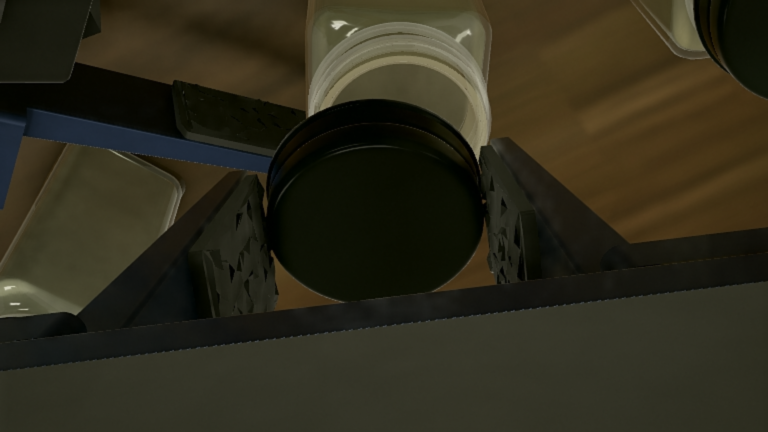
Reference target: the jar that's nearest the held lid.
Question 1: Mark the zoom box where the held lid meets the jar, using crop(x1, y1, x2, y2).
crop(210, 0, 610, 400)
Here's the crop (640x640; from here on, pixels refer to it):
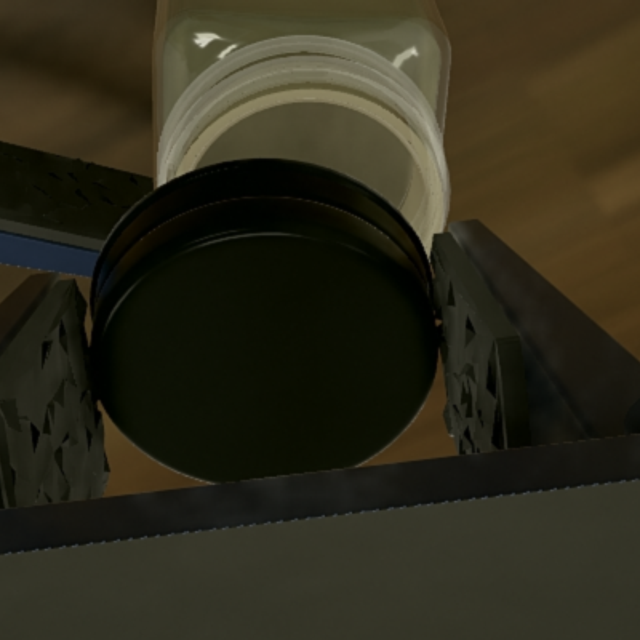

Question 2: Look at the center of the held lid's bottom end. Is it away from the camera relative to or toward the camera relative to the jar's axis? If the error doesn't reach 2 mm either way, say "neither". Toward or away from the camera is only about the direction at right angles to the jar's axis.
Away

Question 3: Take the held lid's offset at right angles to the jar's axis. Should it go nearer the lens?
Yes

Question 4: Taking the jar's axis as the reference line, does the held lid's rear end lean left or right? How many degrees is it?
Left, 1°

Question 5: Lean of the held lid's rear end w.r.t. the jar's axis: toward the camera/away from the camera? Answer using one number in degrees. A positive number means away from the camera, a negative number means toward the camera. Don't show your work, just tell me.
6

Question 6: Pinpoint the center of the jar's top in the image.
(306, 218)

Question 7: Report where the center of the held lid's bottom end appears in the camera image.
(262, 302)

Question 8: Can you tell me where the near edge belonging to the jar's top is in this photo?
(296, 85)

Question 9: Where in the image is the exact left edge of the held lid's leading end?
(92, 316)

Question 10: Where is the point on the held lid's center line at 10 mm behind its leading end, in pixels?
(264, 355)

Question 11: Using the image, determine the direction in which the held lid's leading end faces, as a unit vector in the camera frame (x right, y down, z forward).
[-0.03, -0.63, 0.78]

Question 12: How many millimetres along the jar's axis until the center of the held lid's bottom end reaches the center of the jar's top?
12.3 mm

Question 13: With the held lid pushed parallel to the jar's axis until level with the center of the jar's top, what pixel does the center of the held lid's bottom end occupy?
(259, 252)

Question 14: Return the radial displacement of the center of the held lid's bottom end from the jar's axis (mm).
7.7 mm
